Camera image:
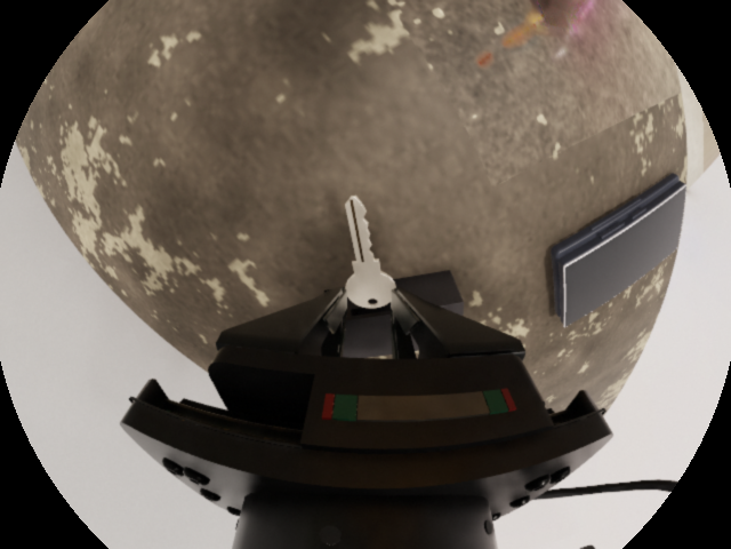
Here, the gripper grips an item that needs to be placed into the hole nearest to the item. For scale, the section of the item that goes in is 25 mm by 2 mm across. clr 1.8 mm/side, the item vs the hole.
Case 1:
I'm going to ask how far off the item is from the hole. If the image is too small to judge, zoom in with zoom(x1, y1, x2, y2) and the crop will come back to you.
zoom(250, 160, 470, 380)
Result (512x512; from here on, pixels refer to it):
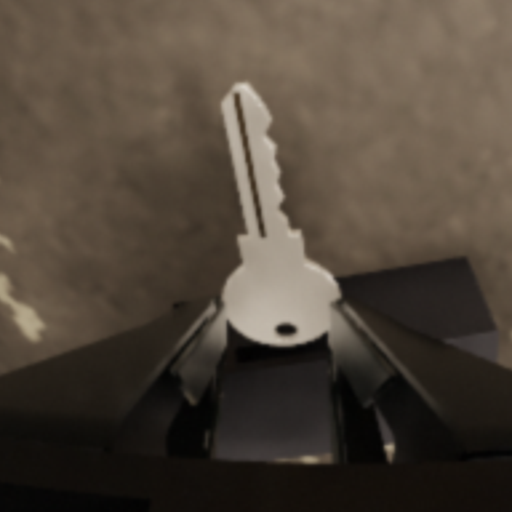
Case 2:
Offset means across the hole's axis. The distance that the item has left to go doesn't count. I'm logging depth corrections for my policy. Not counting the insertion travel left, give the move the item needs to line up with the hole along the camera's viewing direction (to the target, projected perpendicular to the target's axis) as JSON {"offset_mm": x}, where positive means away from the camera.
{"offset_mm": 7.4}
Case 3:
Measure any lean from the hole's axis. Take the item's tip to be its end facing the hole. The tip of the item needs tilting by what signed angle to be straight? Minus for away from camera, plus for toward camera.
+3°
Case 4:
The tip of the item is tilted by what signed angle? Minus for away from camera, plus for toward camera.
-3°
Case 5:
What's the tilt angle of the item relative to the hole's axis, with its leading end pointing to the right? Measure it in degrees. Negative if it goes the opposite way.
-2
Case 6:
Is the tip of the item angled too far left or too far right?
Too far left
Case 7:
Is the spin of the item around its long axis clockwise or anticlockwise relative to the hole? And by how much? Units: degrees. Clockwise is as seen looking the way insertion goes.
3° clockwise
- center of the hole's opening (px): (291,347)
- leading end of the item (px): (289,343)
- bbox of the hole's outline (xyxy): [233, 330, 350, 363]
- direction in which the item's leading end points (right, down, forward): [0.15, 0.77, 0.62]
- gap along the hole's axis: 8.2 mm
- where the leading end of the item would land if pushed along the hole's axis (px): (295,368)
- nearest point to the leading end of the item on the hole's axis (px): (284,322)
